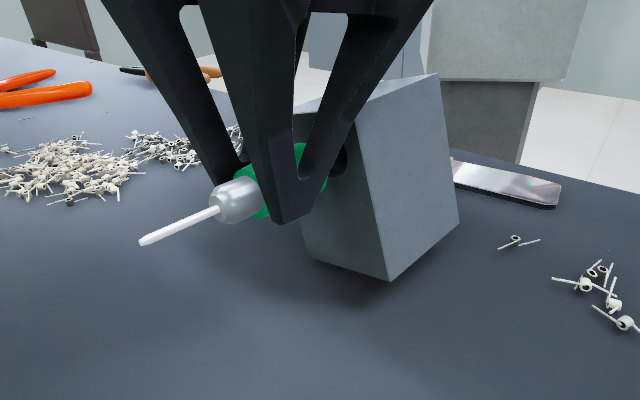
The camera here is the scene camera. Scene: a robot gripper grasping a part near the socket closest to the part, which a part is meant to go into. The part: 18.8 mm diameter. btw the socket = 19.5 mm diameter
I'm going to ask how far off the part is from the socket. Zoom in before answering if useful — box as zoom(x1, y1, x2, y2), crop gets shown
zoom(50, 30, 370, 350)
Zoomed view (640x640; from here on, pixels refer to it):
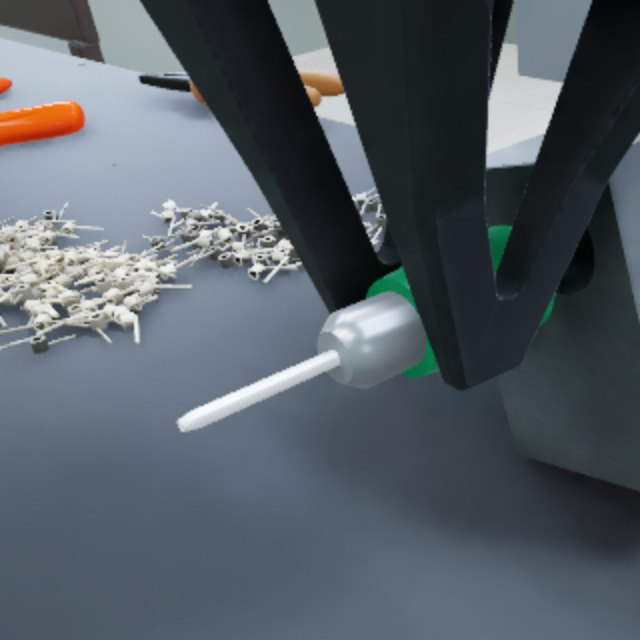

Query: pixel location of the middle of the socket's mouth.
(553, 244)

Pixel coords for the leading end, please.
(517, 276)

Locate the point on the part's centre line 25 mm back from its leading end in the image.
(409, 324)

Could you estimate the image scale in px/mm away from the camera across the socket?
3.6

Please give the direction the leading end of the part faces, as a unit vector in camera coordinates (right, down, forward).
[0.64, -0.35, 0.68]

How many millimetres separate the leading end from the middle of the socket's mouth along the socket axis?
9.4 mm

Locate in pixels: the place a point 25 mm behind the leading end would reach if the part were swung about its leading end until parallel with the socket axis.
(401, 333)

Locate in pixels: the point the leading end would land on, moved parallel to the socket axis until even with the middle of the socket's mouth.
(555, 258)

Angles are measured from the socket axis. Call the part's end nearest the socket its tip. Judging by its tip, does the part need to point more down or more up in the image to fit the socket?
up

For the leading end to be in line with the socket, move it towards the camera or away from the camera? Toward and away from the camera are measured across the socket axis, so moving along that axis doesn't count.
Towards

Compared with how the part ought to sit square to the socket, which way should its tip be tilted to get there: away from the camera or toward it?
Toward it
